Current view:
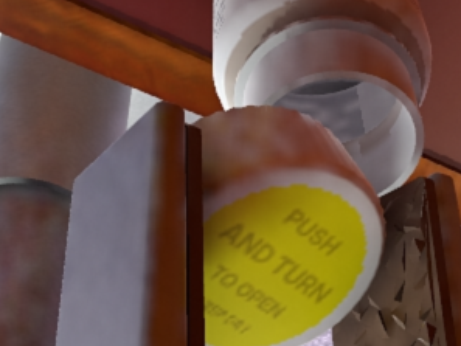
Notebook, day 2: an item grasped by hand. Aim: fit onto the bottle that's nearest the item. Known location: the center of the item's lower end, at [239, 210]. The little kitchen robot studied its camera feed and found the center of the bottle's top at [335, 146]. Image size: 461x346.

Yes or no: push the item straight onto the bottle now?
No. Swing the item's rear end 17° left and 2° farther from the camera, pivoting on its leading end. Move the item 16.4 mm right and 3.4 mm farther from the camera. Then push it straight on.

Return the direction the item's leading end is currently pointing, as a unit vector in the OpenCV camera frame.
[-0.38, -0.53, 0.75]

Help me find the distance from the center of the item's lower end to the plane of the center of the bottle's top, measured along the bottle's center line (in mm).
18.0

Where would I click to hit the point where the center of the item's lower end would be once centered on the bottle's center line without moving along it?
[345, 216]

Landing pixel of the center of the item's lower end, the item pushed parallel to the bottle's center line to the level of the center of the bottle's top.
[237, 138]

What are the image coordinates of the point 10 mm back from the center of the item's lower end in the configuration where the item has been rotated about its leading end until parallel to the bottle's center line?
[239, 256]

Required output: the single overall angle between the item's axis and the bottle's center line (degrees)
17
